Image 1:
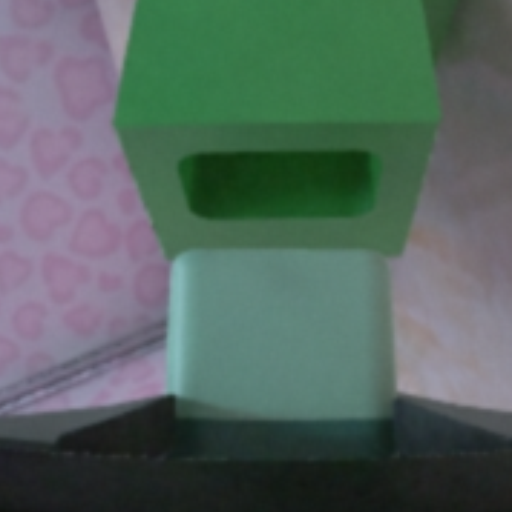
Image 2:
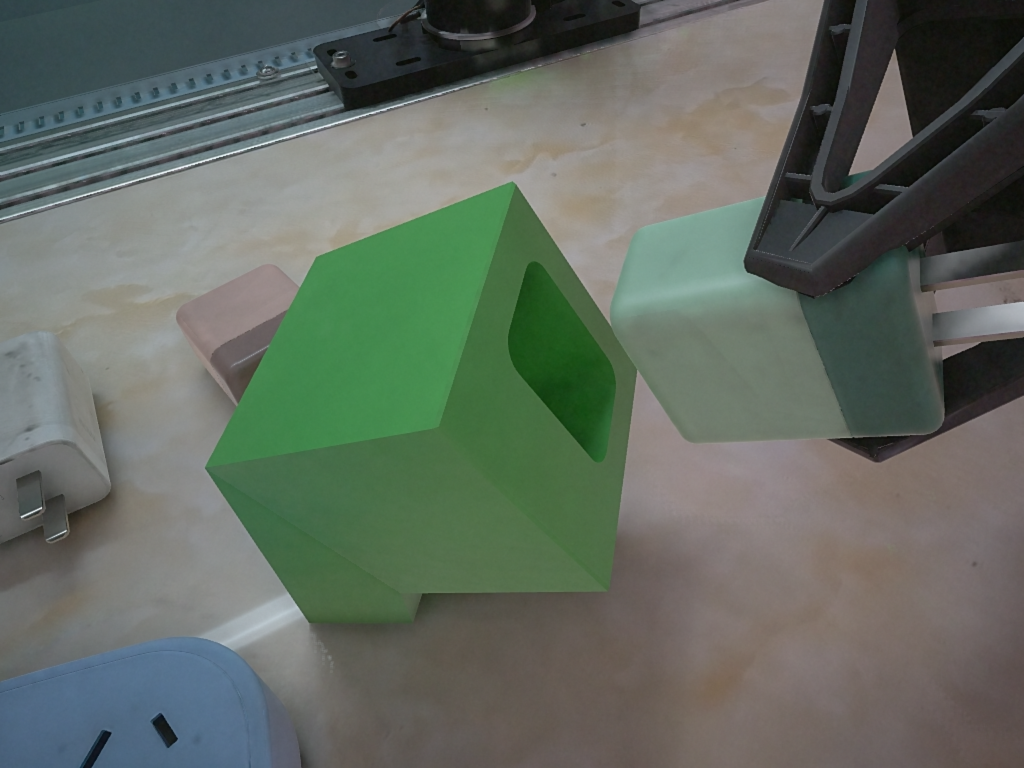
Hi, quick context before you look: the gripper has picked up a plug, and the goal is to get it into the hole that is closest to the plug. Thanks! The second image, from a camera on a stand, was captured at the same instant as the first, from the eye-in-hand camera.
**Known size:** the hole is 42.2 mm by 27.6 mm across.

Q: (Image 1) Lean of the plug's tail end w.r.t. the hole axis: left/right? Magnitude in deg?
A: left, 0.6°

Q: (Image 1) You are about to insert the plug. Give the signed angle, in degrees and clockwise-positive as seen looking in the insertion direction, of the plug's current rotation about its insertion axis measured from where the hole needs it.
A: +1.9°

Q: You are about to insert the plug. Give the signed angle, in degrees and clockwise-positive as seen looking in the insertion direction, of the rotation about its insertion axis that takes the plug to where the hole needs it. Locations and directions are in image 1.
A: -1.9°

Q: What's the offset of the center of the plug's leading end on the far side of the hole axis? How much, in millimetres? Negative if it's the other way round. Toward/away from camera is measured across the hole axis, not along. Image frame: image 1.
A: -1.6

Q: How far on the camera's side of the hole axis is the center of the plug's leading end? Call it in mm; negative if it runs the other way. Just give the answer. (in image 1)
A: 1.6

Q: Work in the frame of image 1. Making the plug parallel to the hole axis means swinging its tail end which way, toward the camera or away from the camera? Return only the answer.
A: toward

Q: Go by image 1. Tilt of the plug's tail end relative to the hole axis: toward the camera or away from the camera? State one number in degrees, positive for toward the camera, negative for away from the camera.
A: -5.8

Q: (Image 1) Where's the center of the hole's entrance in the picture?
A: (280, 187)

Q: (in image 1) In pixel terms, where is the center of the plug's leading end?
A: (281, 268)

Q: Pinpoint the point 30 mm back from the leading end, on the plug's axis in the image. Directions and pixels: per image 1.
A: (281, 418)

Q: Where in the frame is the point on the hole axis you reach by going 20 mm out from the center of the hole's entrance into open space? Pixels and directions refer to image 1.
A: (280, 272)

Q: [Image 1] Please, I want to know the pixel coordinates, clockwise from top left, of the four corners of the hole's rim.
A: (172, 153), (384, 149), (373, 216), (192, 220)

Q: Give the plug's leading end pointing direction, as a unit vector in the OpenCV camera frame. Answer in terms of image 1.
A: [-0.02, -0.92, 0.38]

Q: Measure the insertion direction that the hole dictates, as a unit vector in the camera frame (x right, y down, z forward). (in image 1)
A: [-0.04, -0.88, 0.47]

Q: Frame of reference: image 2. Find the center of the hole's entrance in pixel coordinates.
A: (568, 365)

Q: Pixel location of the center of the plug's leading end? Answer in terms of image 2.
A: (659, 341)

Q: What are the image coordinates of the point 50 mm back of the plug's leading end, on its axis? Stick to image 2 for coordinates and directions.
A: (960, 299)

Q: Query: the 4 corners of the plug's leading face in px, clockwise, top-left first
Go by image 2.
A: (630, 221), (704, 355), (685, 451), (598, 321)

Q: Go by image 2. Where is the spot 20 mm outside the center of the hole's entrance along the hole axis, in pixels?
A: (658, 346)

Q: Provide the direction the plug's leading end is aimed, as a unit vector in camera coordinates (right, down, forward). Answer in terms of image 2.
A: [-0.80, 0.09, 0.59]

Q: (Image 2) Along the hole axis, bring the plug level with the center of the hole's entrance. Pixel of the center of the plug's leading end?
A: (570, 359)

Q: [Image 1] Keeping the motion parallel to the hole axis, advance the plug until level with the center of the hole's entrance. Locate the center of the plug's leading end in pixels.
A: (280, 183)
